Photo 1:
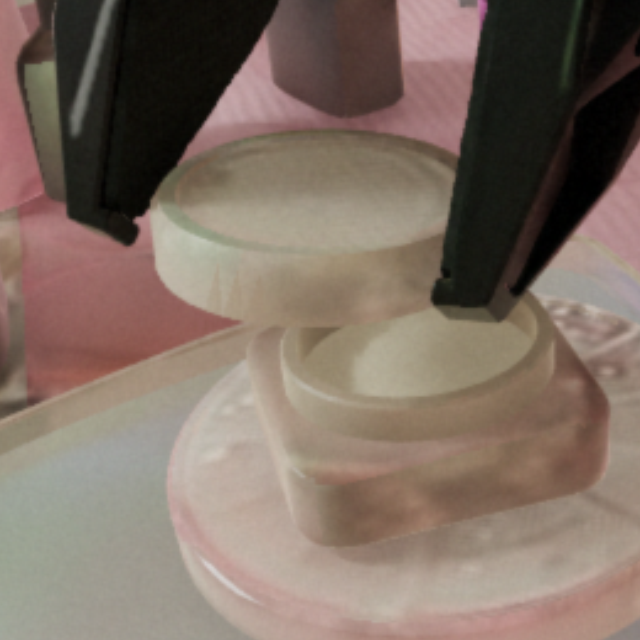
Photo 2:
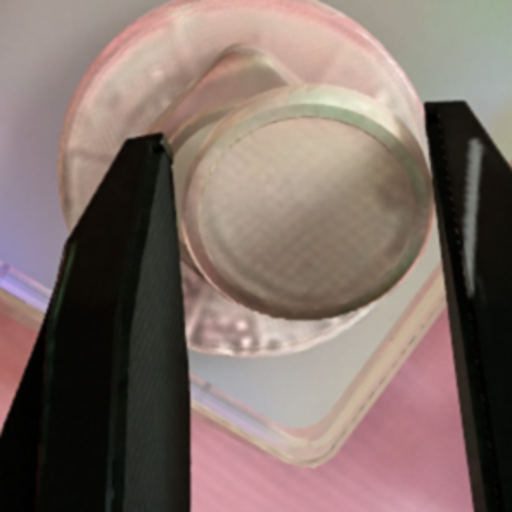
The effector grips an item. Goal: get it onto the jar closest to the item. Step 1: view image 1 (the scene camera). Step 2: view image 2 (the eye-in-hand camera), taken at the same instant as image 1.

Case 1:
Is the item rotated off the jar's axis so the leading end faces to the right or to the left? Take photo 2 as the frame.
right
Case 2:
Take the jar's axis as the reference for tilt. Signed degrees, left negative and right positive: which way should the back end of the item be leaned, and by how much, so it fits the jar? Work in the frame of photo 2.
+5°
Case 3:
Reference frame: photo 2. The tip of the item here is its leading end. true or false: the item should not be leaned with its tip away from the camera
false
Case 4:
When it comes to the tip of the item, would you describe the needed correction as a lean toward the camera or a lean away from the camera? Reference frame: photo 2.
Away
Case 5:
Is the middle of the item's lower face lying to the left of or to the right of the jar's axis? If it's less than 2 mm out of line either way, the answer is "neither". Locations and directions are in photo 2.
right
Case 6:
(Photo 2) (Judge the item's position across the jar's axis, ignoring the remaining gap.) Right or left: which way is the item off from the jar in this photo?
It's off to the right.
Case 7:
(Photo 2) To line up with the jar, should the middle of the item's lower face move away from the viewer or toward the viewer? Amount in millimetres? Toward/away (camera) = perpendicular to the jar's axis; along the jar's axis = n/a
1.6 mm away
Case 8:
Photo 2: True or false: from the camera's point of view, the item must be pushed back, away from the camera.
True
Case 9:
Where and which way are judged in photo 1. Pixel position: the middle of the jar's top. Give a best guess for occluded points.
(414, 332)
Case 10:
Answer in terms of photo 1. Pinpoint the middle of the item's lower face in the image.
(321, 248)
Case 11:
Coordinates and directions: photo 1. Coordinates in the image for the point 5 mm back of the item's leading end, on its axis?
(321, 200)
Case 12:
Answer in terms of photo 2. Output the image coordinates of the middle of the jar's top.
(246, 192)
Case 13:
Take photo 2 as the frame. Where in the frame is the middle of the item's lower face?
(307, 196)
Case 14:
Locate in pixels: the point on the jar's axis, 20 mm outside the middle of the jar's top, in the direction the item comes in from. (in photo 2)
(244, 244)
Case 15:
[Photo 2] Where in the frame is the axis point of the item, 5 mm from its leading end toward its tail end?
(306, 212)
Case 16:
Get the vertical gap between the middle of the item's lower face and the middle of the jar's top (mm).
8.7
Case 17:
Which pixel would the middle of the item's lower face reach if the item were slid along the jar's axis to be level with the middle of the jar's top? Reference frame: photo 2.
(304, 177)
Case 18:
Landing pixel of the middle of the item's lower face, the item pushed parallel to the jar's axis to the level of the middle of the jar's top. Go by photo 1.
(333, 327)
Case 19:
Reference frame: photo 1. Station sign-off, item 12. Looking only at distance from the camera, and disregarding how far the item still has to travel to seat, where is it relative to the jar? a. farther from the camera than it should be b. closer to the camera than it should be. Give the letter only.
a
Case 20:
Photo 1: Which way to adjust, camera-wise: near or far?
Near.
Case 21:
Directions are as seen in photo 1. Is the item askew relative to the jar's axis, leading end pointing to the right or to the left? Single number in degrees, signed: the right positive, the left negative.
-6
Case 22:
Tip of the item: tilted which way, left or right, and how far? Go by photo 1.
6° to the left
